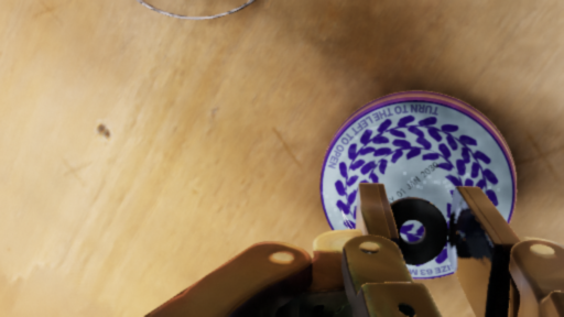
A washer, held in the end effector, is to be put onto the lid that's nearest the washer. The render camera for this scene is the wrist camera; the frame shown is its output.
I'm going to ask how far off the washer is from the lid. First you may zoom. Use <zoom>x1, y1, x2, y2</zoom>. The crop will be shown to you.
<zoom>254, 7, 564, 317</zoom>
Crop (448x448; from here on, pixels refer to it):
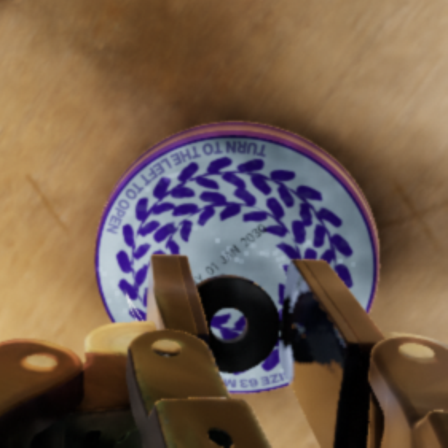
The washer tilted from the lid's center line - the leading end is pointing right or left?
Left
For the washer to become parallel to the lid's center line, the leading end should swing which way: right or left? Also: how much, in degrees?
Right, 11 degrees
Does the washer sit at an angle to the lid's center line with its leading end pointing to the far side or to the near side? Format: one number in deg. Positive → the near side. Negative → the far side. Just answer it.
-7
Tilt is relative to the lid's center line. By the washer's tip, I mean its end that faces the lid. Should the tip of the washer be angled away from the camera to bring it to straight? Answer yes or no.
no
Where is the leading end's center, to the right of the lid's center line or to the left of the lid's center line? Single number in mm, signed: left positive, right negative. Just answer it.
-0.8
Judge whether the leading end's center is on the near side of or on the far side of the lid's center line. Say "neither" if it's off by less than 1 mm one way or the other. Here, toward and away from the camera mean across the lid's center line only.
neither
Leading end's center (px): (227, 322)
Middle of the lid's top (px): (229, 266)
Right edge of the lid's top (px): (343, 279)
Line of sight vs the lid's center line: 19 degrees
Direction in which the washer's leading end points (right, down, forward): [0.05, -0.17, 0.98]
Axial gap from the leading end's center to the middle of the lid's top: 34.5 mm
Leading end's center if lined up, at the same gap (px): (223, 323)
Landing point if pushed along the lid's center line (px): (233, 265)
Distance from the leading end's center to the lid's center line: 0.9 mm
